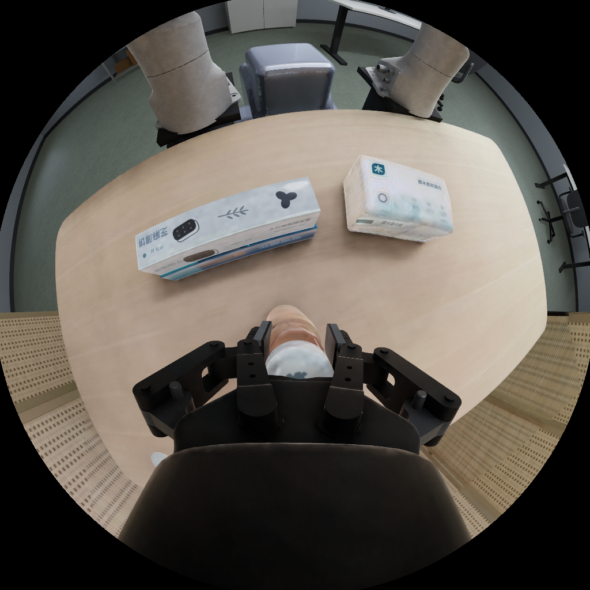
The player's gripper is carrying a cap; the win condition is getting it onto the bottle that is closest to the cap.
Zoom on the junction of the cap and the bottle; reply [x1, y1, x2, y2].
[250, 290, 360, 400]
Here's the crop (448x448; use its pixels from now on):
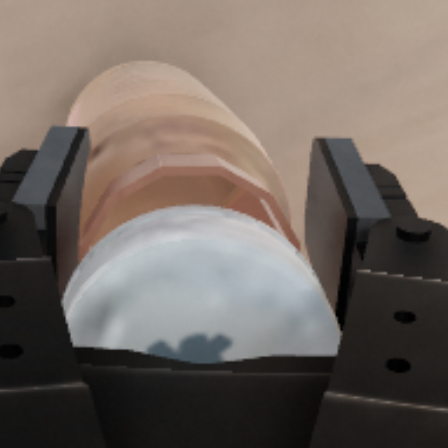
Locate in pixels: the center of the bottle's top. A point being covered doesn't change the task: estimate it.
(190, 274)
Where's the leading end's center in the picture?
(193, 335)
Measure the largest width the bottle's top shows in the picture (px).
225 px
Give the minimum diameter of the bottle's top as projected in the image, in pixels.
211 px
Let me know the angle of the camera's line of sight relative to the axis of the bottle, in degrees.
16 deg
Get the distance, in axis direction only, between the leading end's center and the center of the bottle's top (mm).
4.8 mm
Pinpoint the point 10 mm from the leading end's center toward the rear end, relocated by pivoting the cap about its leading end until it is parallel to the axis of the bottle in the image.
(198, 359)
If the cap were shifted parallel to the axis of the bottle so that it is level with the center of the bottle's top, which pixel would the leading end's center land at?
(191, 325)
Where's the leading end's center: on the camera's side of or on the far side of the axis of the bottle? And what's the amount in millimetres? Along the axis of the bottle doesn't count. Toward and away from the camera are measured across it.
far side, 8.4 mm
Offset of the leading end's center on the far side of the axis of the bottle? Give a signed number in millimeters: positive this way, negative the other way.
8.4
